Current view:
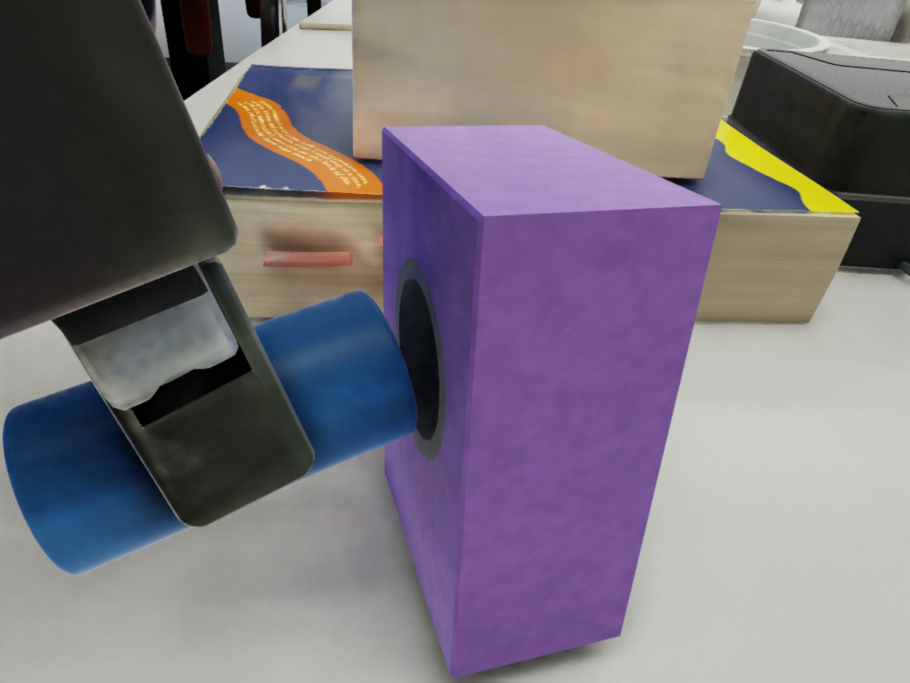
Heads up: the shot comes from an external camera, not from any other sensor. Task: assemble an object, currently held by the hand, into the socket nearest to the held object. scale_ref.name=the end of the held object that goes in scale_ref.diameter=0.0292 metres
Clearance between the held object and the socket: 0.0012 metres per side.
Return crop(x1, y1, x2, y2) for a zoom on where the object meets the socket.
crop(30, 100, 580, 650)
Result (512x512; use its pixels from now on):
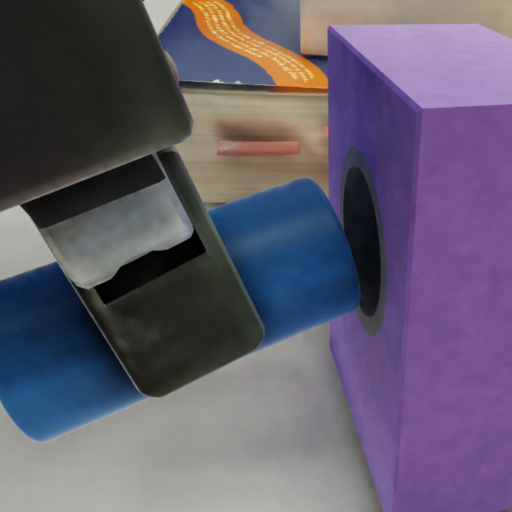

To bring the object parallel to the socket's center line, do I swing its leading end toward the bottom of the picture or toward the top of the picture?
Down

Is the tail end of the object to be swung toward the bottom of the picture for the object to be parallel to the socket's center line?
No

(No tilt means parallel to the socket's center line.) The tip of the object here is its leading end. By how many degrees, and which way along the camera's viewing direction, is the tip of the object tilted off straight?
3° away from the camera
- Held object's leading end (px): [331, 242]
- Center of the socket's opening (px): [360, 241]
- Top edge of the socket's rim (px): [351, 165]
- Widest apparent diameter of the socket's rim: 152 px
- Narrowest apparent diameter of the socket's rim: 34 px
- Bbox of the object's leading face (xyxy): [304, 175, 362, 309]
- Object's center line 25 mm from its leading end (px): [212, 288]
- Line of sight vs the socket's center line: 77°
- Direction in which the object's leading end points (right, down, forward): [0.89, -0.34, 0.32]
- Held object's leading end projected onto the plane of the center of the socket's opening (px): [359, 239]
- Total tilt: 15°
